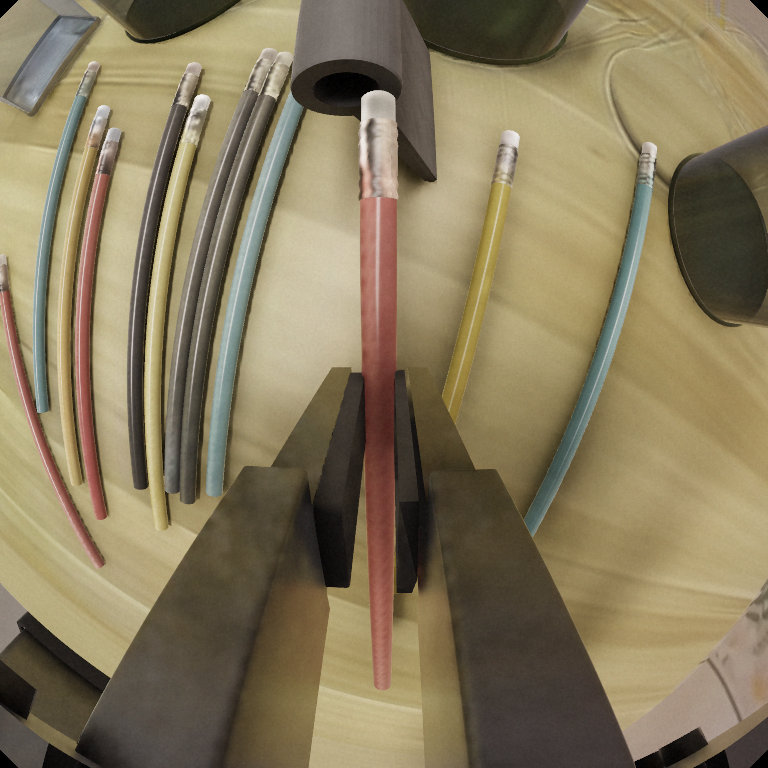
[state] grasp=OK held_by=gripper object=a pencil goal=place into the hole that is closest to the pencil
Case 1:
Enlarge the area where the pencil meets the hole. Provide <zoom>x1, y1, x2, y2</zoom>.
<zoom>250, 50, 500, 300</zoom>
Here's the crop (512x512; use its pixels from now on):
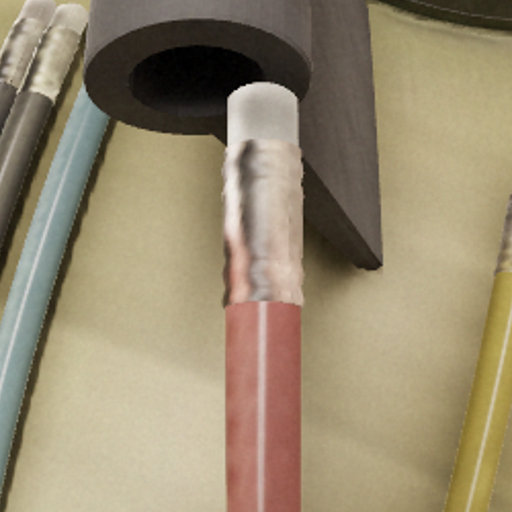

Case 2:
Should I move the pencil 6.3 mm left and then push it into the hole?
Not yet. Tilt the pencil's tail end 6 degrees towards the camera, pivoting on its leading end. Then make that move, and slide it straight in.

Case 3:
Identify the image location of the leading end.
(262, 93)

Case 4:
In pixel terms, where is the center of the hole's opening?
(197, 83)

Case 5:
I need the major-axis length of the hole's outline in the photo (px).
138

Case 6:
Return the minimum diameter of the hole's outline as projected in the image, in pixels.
71

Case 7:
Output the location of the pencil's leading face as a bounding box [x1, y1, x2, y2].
[228, 79, 297, 107]

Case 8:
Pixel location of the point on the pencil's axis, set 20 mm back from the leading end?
(262, 278)

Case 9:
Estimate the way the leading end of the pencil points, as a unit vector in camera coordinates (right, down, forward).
[0.00, -0.95, -0.30]

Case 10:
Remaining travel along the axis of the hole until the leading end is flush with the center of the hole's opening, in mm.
1.2 mm

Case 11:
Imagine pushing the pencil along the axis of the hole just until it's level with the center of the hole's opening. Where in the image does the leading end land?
(262, 84)

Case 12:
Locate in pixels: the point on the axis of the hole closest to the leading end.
(196, 93)
